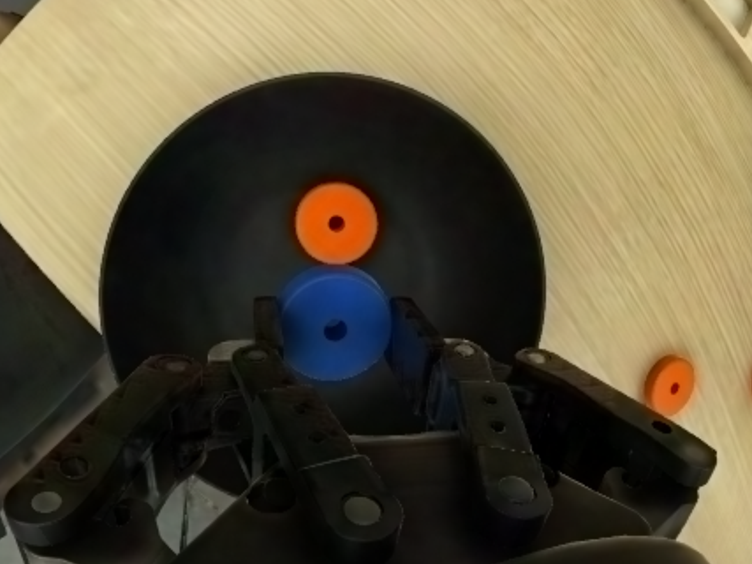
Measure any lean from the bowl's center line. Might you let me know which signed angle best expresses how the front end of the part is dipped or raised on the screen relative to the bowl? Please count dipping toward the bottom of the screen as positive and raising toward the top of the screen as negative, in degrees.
-12°
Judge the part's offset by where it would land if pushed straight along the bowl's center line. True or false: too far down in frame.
False
